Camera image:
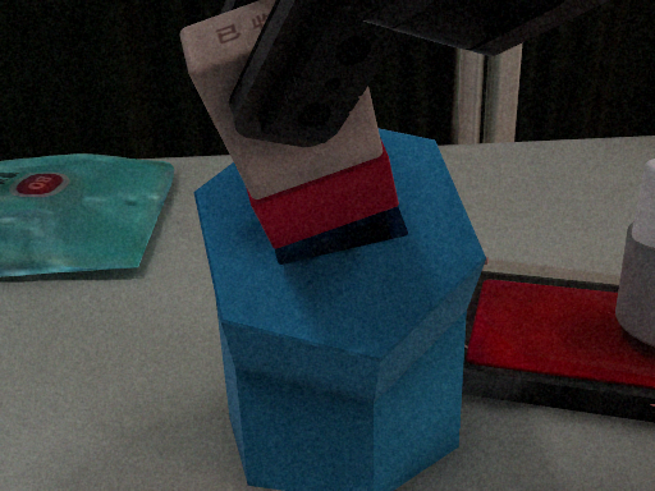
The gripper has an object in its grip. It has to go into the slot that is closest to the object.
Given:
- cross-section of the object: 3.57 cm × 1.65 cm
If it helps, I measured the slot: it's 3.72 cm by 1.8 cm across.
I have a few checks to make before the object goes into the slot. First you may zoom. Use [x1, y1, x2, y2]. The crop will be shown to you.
[140, 0, 480, 340]
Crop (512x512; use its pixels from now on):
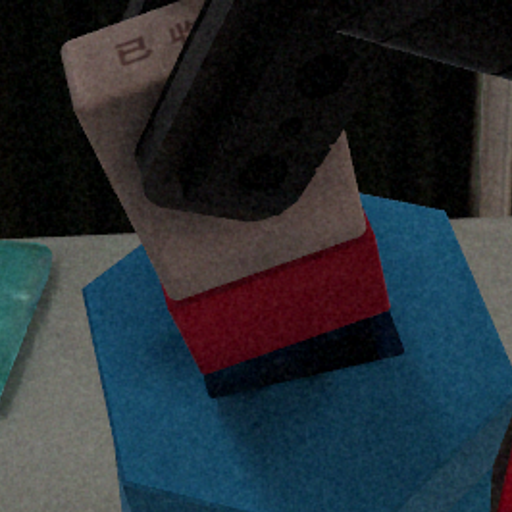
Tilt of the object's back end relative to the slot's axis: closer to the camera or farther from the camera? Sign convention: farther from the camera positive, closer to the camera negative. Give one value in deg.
1
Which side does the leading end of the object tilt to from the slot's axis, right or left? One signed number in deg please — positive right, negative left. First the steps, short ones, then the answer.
Leading end at (284, 308)
50 mm back along its center line: (213, 112)
If it were straight, that would be at (284, 113)
The difference has a component of 71.5 px left
At about 7.0 px/mm, that's 71.5 / 7.0 = 10.2 mm
Its back end leans asin(10.2 / 50) = 12° that way, so its leading end points right
So: 12
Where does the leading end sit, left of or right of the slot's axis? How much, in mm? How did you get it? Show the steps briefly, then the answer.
Leading end at (284, 308), slot at (295, 336)
Gap along the axis ≈ 6.9 mm
Pushed straight in, it lands at (284, 328)
Its miss has a component of 11.1 px left
Scale that way ≈ 5.35 px/mm
Offset = 11.1 / 5.35 = 2.1 mm
So: Left, 2.1 mm
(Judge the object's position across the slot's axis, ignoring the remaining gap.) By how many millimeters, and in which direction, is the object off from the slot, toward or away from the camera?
1.6 mm away from the camera
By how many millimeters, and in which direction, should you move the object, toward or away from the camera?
1.6 mm toward the camera
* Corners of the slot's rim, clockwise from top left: (187, 318), (376, 276), (405, 353), (209, 399)
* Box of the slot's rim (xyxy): [187, 276, 405, 399]
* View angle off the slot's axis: 32°
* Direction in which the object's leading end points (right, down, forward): [0.21, 0.52, 0.83]
